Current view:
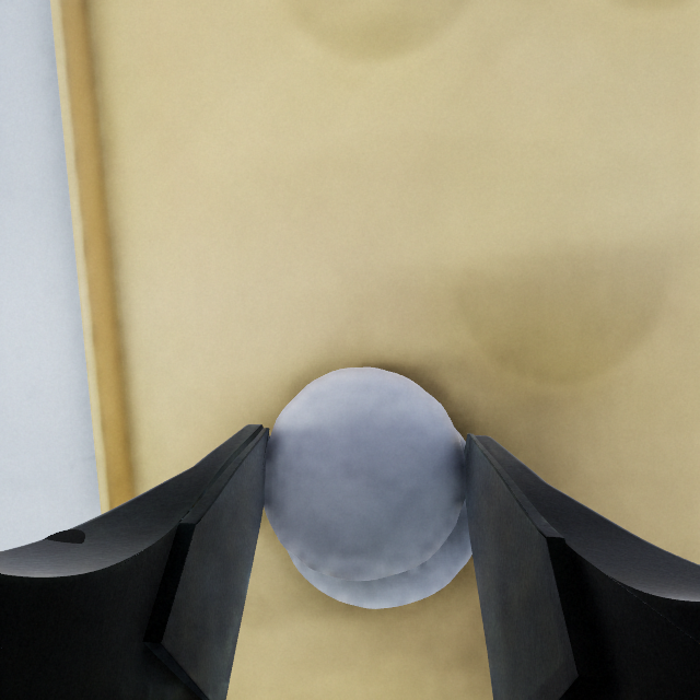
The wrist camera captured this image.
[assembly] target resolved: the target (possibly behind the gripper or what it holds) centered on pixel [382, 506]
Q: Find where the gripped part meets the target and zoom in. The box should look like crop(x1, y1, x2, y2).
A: crop(60, 270, 490, 700)
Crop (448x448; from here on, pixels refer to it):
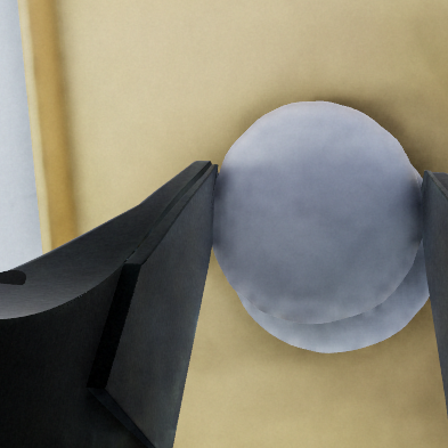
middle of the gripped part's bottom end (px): x=315, y=209
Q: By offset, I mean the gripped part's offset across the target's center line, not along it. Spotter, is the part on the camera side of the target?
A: Yes
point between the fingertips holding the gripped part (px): x=317, y=166
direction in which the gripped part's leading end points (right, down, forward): [-0.01, -0.03, 1.00]
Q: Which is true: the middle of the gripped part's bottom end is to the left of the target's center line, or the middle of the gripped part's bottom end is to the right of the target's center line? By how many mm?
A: 4.3 mm left
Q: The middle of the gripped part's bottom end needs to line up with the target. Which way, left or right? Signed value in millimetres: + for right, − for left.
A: 4.3
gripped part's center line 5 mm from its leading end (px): x=316, y=213
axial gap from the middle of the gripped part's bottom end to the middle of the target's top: 1.4 mm
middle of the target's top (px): x=335, y=246
